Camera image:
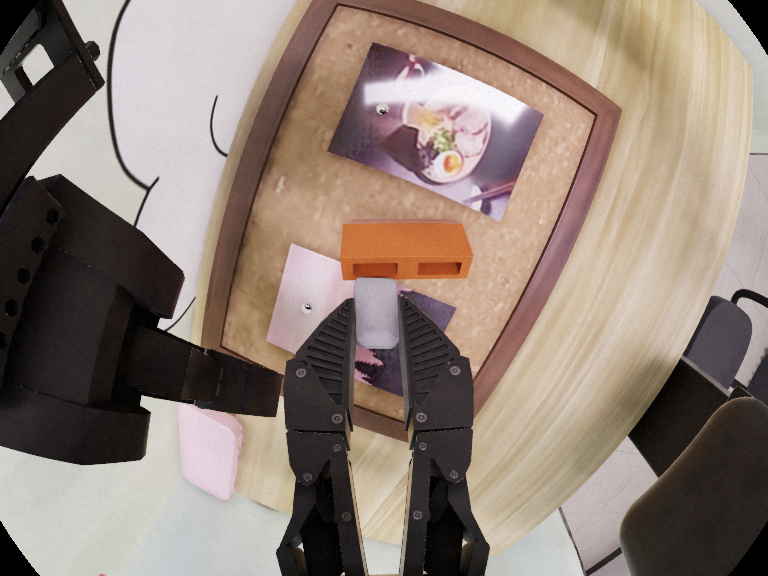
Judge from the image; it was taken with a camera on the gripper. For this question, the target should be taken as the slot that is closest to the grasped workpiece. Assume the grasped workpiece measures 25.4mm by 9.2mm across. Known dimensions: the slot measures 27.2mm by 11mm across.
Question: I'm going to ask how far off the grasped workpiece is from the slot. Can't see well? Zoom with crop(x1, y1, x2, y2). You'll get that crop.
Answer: crop(300, 200, 450, 350)
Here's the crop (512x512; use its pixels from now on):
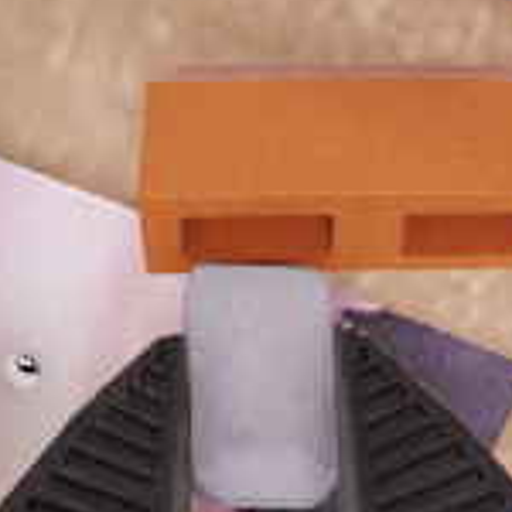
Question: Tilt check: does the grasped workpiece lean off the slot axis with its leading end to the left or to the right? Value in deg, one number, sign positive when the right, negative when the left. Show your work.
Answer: Leading end at (255, 277)
30 mm back along its center line: (262, 428)
If it were straight, that would be at (257, 416)
The difference has a component of 4.1 px to the right
At about 6.13 px/mm, that's 4.1 / 6.13 = 0.7 mm
Its tail end leans asin(0.7 / 30) = 1° that way, so its leading end points to the left
Answer: -1
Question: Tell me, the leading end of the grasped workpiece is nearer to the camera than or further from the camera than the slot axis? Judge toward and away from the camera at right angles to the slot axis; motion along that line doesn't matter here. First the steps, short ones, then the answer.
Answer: Leading end at (255, 277), slot at (256, 237)
Gap along the axis ≈ 4.1 mm
Pushed straight in, it lands at (254, 261)
Its miss has a component of 23.3 px further from the camera
Scale that way ≈ 3.82 px/mm
Offset = 23.3 / 3.82 = 6.1 mm
Answer: further
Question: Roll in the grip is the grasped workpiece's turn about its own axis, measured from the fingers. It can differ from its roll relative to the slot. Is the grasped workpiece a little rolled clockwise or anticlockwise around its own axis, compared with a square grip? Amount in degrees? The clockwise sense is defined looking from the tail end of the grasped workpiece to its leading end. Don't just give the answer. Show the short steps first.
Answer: Across its leading end, its midline runs from (189, 275) to (320, 280)
Square in the fingers, that would run from (189, 280) to (320, 275)
So it's rolled about 8° clockwise
Answer: clockwise, 8°
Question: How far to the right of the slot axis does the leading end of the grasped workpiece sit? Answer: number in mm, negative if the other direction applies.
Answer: -0.4
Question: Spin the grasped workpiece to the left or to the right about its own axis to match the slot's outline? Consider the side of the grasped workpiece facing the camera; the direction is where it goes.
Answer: left
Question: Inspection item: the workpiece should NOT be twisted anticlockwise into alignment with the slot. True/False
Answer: False
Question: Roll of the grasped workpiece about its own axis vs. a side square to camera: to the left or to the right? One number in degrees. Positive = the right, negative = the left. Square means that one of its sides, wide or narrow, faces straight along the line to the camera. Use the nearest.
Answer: 9
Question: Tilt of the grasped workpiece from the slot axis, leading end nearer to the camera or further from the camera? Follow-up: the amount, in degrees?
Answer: nearer, 8°
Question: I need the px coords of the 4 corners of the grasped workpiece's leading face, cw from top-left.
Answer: (191, 260), (324, 265), (315, 294), (187, 289)
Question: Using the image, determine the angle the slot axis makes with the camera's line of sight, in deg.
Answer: 46°
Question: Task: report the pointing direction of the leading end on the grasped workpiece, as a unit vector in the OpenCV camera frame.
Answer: [-0.05, -0.84, 0.54]
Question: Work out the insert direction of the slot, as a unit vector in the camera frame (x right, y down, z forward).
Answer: [-0.03, -0.76, 0.65]
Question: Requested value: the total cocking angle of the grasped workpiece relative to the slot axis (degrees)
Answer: 8°
